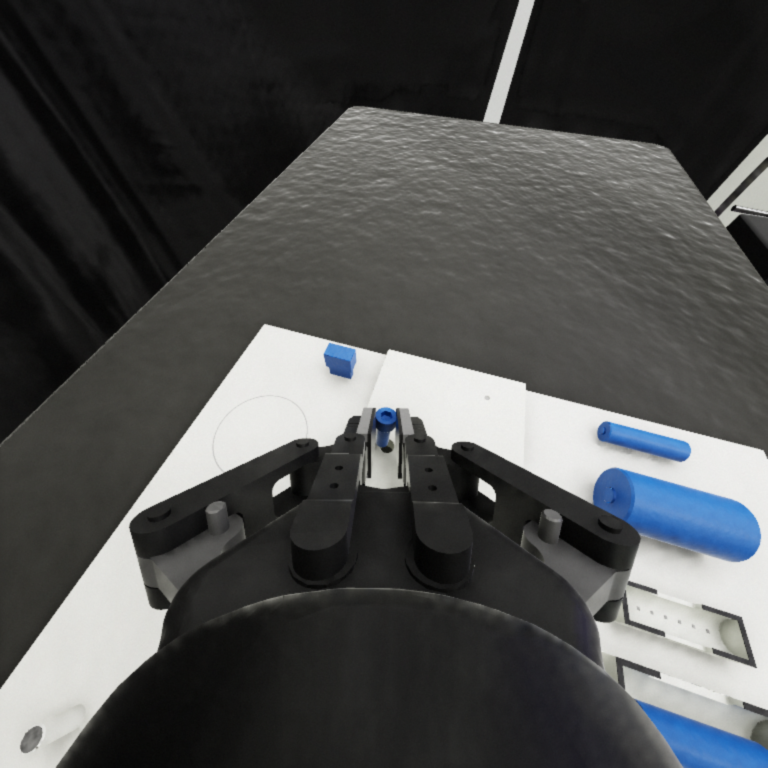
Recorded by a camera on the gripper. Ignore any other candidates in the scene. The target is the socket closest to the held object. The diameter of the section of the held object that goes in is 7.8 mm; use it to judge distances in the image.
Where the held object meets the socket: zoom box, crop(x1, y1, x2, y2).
crop(310, 390, 410, 490)
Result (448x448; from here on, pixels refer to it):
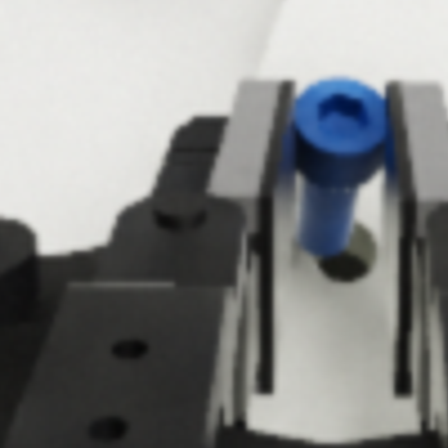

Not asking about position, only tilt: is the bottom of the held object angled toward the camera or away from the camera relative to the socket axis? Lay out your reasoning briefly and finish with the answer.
If it were straight, the held object would be seen about 21° from end-on
It's seen about 34° from end-on
Its back end leans 34 - 21 = 13° away from the camera, so its bottom points toward the camera
=> Toward

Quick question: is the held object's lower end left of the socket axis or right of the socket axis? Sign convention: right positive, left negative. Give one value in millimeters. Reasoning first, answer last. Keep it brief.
Bottom at (322, 234), socket at (345, 250)
Gap along the axis ≈ 2.3 mm
Pushed straight in, it lands at (321, 240)
Its miss has a component of 24.2 px left
Scale that way ≈ 7.18 px/mm
Offset = 24.2 / 7.18 = 3.4 mm
=> -3.4
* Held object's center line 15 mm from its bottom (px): (333, 170)
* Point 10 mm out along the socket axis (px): (348, 223)
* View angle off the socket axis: 21°
